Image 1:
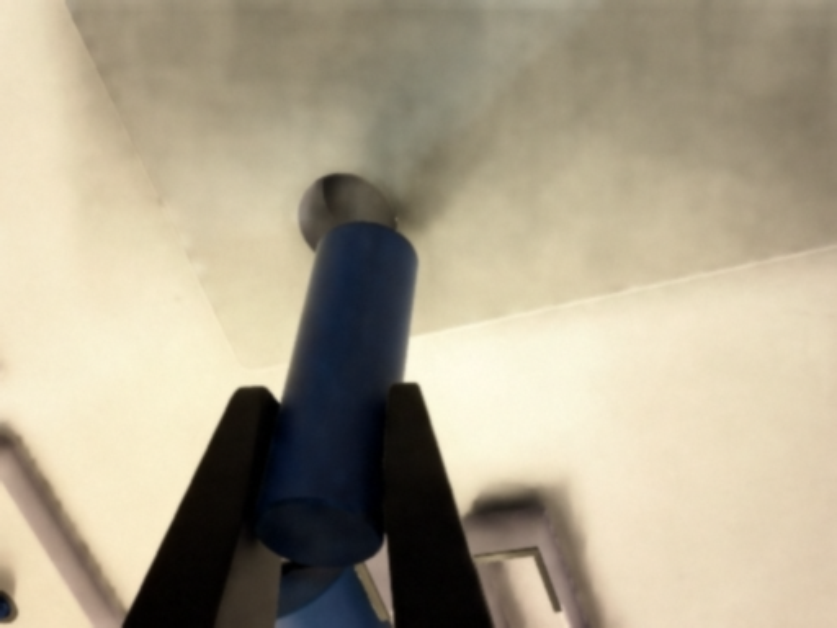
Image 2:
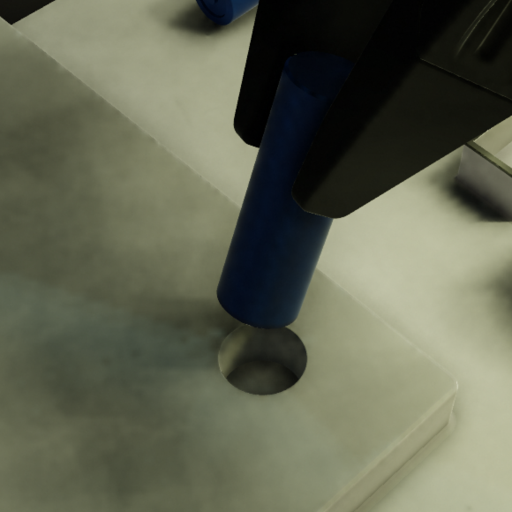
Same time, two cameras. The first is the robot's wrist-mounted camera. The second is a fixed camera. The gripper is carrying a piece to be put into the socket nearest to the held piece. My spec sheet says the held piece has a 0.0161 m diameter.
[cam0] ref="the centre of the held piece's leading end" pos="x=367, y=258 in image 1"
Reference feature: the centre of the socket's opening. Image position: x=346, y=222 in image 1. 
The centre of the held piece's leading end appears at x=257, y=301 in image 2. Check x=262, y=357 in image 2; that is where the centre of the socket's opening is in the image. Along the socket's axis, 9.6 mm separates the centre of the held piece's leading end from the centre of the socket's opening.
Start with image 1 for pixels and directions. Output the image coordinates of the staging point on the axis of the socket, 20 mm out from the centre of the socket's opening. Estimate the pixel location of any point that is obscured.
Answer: x=309, y=273
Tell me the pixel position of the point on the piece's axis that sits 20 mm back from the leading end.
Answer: x=350, y=354
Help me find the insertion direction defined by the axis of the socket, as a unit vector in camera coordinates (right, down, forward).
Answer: [0.21, -0.46, 0.86]
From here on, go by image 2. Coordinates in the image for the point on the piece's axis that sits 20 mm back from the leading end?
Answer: x=285, y=217
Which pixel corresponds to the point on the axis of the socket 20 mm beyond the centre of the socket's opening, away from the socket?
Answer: x=263, y=294
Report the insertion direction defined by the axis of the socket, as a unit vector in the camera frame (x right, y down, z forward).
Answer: [-0.06, 0.57, 0.82]
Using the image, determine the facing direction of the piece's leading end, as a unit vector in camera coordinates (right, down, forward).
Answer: [-0.29, 0.73, 0.62]
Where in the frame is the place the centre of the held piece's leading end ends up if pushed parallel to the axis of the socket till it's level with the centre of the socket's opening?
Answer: x=257, y=331
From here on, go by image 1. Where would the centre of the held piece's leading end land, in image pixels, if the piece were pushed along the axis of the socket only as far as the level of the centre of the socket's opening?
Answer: x=382, y=234
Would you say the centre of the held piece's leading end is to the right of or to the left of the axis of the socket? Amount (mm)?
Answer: 6.0 mm right
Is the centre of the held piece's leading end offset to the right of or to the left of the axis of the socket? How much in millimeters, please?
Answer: 6.0 mm right
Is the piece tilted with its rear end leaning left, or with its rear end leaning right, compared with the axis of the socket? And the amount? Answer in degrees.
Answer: 6 deg right
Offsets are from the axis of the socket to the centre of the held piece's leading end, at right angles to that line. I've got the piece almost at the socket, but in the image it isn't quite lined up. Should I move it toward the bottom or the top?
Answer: top
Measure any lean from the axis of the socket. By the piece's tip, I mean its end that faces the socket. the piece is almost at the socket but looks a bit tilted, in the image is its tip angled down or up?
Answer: its tip is angled up.
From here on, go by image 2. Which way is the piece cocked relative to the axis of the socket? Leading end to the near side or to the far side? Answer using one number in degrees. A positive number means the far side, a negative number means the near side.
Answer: -14
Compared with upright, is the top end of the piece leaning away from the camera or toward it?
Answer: away
